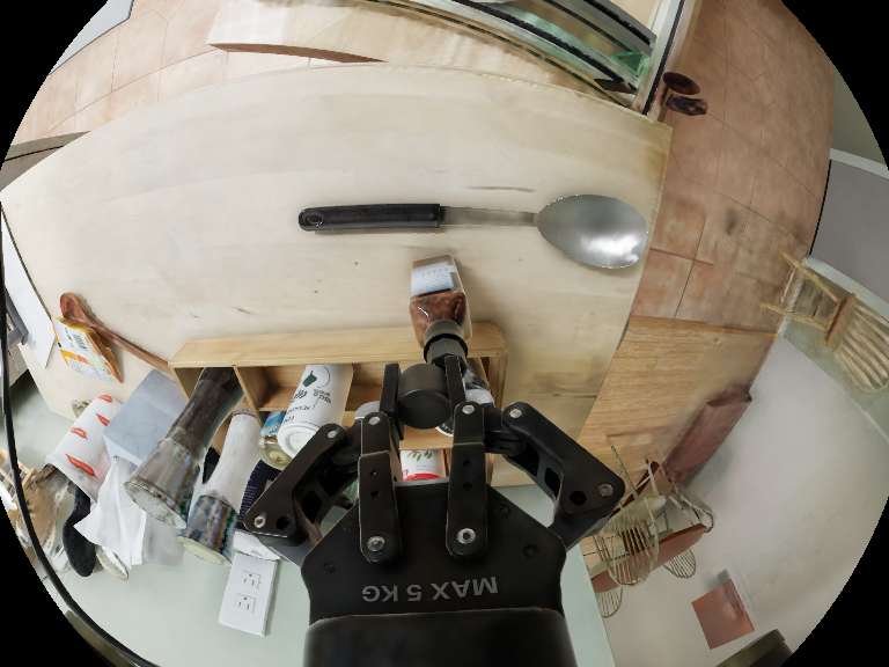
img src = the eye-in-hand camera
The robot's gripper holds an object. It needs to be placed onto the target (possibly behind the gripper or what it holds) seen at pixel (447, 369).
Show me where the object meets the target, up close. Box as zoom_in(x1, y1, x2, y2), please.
zoom_in(350, 300, 510, 460)
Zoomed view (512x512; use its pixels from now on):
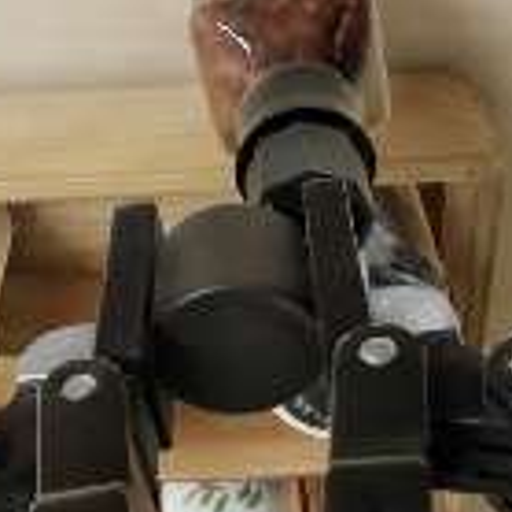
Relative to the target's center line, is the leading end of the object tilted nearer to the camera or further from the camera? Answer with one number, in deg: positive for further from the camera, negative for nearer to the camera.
0
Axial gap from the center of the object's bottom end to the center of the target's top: 8 mm
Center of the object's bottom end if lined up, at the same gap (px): (316, 254)
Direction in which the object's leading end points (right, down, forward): [-0.08, -0.50, 0.86]
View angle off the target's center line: 37°
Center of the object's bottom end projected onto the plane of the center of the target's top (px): (235, 237)
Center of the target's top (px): (312, 223)
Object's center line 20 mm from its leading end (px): (240, 354)
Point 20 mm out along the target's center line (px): (322, 301)
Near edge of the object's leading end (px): (228, 203)
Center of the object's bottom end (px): (236, 268)
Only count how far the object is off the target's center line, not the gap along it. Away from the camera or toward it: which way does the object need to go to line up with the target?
toward
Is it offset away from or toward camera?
Away
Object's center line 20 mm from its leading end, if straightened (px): (239, 353)
